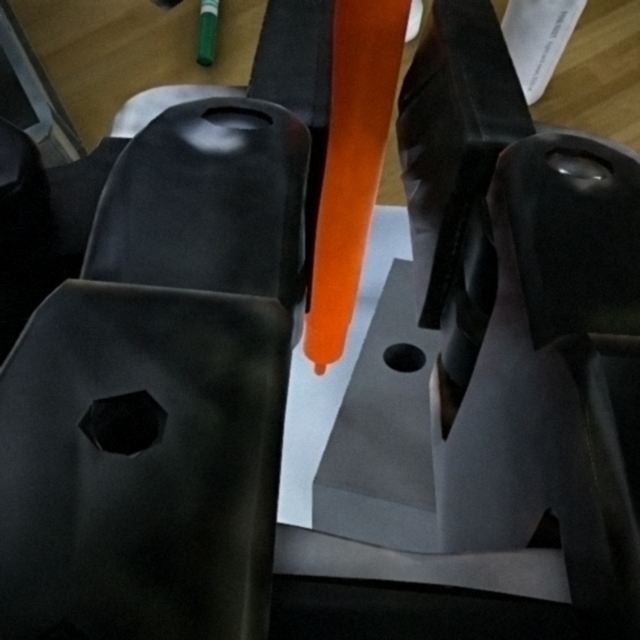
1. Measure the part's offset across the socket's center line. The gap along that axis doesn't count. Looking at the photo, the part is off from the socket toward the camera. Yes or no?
Yes
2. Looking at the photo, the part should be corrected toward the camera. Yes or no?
No
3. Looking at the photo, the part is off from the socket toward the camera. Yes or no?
Yes
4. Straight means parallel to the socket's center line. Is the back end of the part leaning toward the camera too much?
Yes
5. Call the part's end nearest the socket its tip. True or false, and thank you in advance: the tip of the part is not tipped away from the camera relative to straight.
False
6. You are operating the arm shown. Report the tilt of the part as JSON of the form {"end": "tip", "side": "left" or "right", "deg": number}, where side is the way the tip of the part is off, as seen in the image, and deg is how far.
{"end": "tip", "side": "left", "deg": 5}
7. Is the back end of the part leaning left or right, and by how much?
Right, 5°
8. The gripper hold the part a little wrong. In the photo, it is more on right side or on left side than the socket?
Left side
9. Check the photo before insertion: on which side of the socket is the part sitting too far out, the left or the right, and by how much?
The left, 17.7 mm
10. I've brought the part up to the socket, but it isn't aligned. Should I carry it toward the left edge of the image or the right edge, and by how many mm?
The right edge, 17.7 mm
